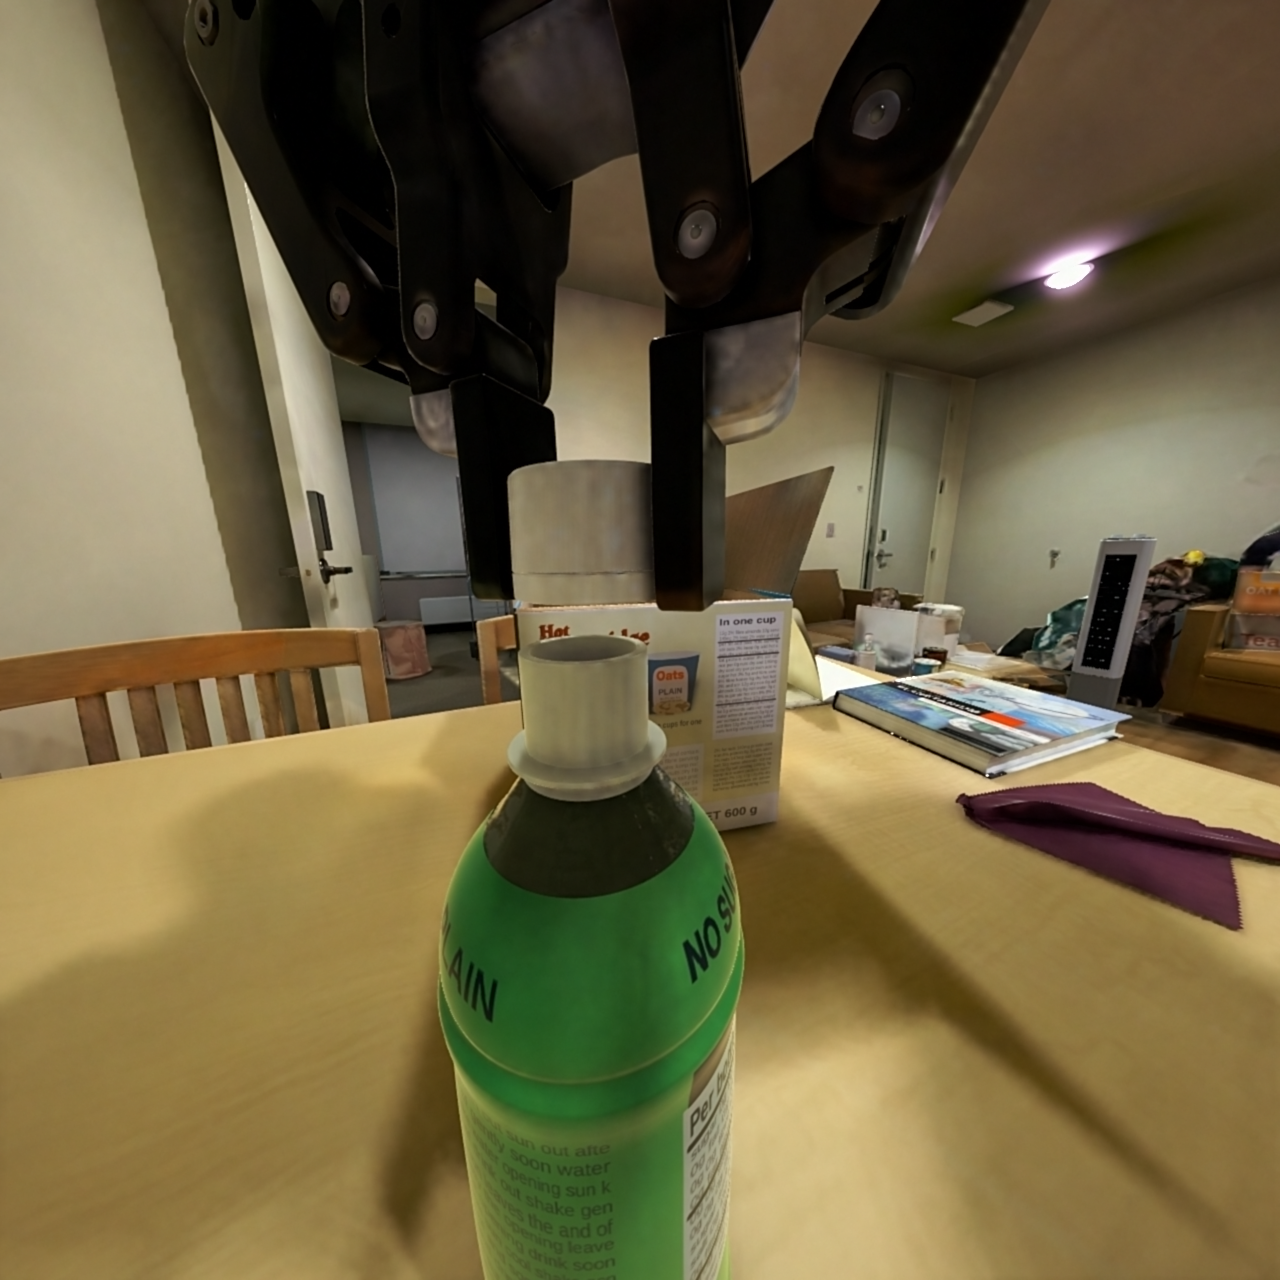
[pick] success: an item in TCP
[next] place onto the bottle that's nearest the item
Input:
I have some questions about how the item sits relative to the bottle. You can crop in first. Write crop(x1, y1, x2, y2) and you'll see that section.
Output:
crop(460, 390, 790, 720)
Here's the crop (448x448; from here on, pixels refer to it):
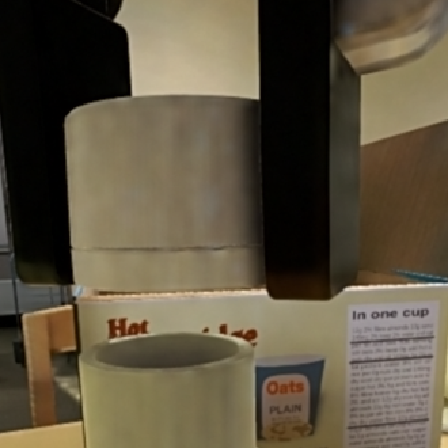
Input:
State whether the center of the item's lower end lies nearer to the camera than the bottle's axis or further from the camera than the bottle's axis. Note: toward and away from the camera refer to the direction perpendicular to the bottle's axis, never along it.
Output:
nearer
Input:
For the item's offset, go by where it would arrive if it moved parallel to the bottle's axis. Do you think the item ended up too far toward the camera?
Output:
Yes
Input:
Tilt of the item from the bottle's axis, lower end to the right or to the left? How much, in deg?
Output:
0°
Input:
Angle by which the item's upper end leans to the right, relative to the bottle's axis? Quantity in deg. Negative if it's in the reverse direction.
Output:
0
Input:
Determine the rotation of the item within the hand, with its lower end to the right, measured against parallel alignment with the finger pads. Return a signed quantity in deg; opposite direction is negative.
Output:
0
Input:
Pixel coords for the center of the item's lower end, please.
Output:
(190, 277)
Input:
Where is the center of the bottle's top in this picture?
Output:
(168, 348)
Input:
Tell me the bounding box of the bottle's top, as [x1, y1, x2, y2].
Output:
[78, 331, 254, 372]
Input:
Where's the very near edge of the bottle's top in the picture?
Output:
(166, 372)
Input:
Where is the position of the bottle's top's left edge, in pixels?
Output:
(78, 352)
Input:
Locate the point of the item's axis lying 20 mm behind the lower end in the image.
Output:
(183, 123)
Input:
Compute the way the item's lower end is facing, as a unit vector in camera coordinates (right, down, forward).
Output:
[0.02, 0.98, 0.22]
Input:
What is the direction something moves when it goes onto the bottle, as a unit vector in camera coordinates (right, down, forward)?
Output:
[0.02, 0.98, 0.21]
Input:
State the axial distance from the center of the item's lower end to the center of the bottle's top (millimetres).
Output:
10.6 mm
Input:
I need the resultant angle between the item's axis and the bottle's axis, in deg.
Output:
0°
